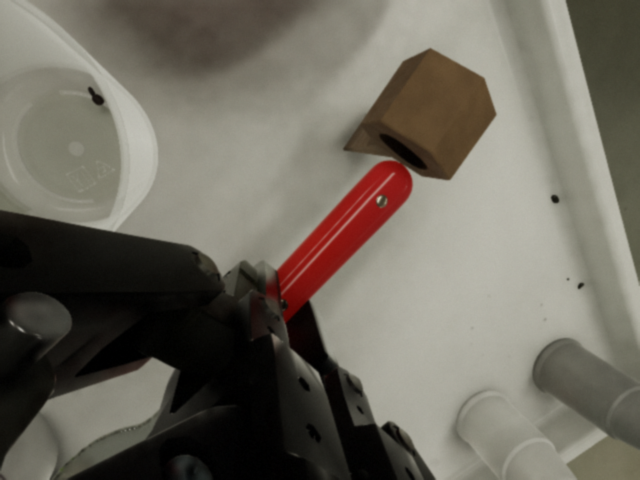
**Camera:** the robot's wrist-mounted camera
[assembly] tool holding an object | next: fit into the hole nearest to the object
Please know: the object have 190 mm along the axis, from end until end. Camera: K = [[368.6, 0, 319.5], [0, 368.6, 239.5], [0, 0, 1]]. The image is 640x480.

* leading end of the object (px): [404, 168]
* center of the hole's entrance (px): [403, 152]
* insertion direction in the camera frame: [0.57, -0.82, -0.06]
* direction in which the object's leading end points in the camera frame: [0.69, -0.71, 0.12]
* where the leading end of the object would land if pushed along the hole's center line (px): [410, 160]

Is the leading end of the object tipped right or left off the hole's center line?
right

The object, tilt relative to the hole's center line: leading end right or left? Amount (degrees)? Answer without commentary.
right, 9°

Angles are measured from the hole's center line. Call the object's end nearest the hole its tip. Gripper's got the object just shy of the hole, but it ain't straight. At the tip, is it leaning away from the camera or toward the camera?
Away

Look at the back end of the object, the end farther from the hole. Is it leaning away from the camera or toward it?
Toward it

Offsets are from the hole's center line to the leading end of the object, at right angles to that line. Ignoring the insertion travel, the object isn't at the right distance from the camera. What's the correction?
Bring it closer to the camera.
